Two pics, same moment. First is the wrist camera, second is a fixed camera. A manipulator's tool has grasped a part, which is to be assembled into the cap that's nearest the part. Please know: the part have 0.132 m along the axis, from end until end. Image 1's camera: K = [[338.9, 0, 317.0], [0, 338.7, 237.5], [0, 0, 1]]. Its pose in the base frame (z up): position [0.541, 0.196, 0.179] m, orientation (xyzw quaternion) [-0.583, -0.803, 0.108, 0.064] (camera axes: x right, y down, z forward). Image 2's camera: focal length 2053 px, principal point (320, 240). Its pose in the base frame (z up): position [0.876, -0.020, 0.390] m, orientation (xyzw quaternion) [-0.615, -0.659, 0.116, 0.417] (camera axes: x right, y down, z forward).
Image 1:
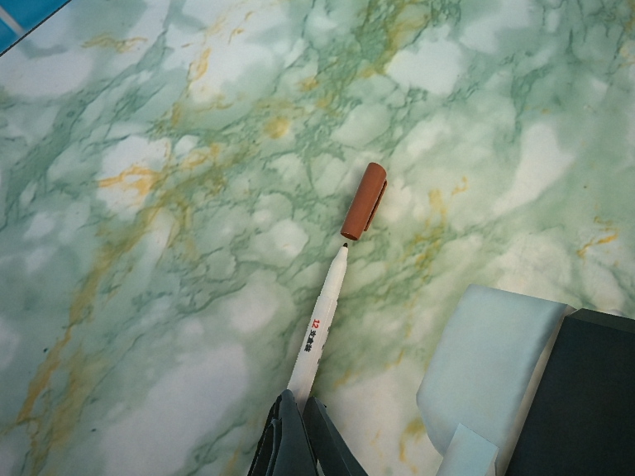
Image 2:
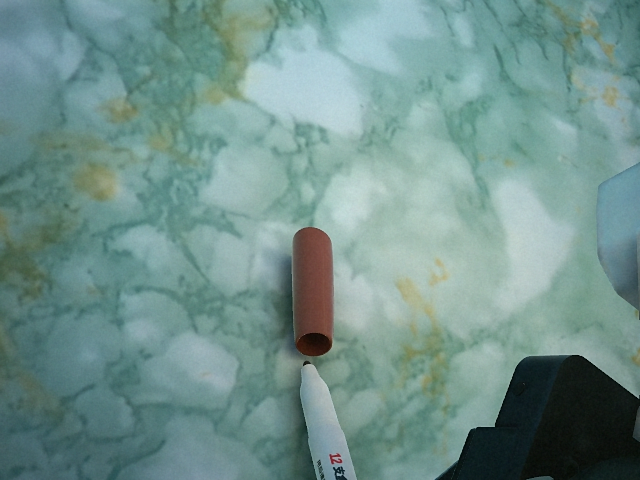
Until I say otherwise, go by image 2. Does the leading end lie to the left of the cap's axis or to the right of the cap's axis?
Left

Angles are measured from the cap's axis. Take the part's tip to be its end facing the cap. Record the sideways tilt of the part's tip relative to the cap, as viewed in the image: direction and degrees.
Left, 9.0°

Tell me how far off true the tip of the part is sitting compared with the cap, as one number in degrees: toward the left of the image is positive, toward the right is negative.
9.0°

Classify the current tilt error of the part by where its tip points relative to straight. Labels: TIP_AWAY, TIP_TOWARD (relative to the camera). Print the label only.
TIP_AWAY

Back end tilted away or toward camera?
toward

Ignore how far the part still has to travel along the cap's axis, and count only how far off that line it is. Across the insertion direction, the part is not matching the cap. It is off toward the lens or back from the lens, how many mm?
Back from the lens, 4.4 mm.

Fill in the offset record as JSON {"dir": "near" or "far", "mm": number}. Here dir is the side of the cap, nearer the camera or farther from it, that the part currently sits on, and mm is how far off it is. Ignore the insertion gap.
{"dir": "far", "mm": 4.4}
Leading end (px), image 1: (346, 242)
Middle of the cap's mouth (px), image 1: (349, 236)
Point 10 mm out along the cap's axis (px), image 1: (341, 253)
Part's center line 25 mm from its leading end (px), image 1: (332, 285)
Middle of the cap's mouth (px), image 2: (313, 344)
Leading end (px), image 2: (306, 361)
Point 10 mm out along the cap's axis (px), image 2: (314, 370)
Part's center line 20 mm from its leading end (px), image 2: (318, 407)
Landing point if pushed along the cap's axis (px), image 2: (306, 355)
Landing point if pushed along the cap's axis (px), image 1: (348, 238)
